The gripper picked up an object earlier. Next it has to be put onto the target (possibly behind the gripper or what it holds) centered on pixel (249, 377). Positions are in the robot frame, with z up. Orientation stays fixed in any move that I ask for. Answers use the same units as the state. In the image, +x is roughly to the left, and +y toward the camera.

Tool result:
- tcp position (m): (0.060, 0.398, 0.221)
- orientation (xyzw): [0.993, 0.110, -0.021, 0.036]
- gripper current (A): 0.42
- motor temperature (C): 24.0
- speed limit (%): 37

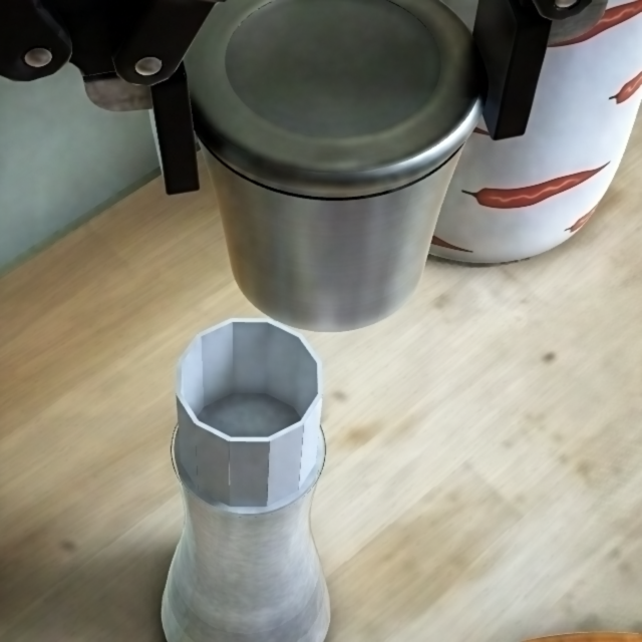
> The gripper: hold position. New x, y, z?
(0.060, 0.398, 0.221)
